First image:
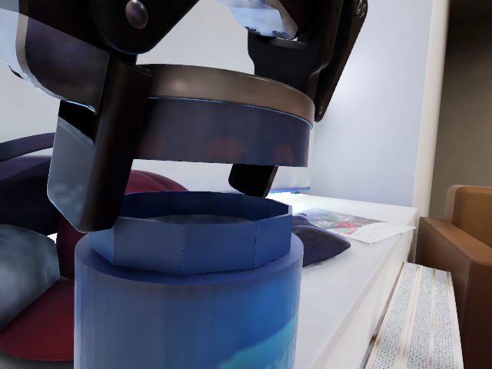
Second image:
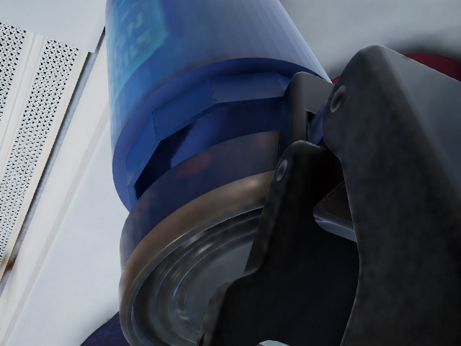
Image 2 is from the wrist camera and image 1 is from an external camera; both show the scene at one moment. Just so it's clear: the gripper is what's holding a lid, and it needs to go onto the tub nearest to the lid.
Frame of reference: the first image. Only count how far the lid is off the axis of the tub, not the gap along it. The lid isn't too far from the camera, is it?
Yes, it is.
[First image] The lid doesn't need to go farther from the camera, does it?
No, it doesn't.
